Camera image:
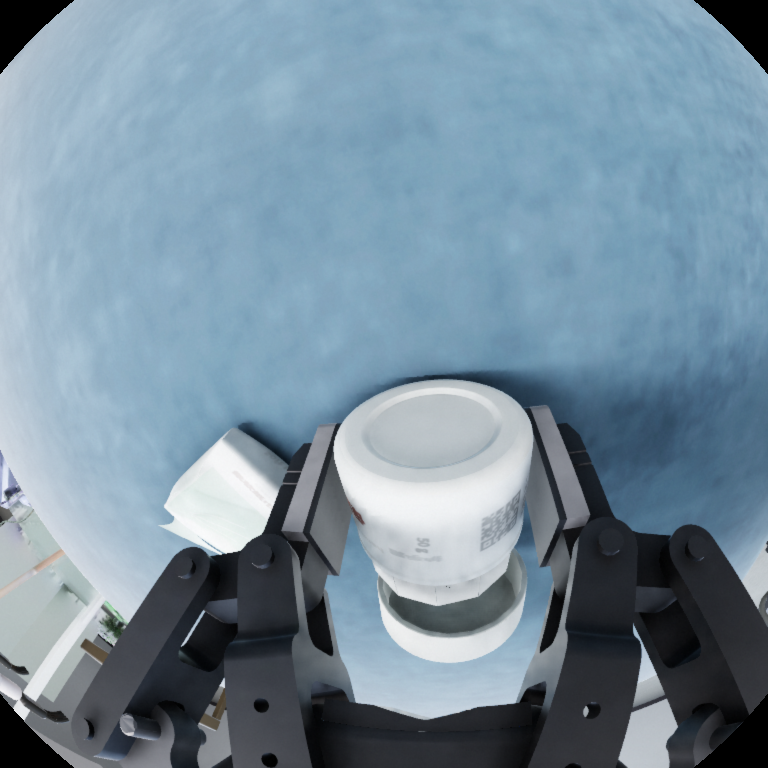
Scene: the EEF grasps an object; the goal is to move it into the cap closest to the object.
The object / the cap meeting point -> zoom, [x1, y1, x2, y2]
[260, 338, 690, 768]
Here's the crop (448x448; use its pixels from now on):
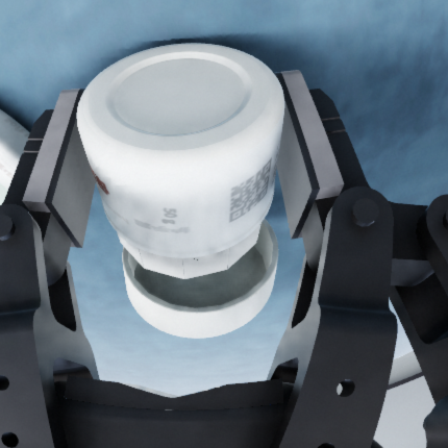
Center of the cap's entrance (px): [200, 246]
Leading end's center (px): [189, 213]
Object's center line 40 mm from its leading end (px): [181, 117]
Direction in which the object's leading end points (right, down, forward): [0.16, 0.88, 0.44]
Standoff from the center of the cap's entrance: 12.9 mm
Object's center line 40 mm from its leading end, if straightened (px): [184, 104]
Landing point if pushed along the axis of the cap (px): [190, 239]

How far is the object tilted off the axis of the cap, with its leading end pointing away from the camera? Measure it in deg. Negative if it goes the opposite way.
8

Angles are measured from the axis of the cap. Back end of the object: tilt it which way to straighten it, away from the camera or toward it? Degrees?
Away from the camera, 8°

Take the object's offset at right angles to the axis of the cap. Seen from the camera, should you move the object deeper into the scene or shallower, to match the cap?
Shallower

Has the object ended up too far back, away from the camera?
Yes
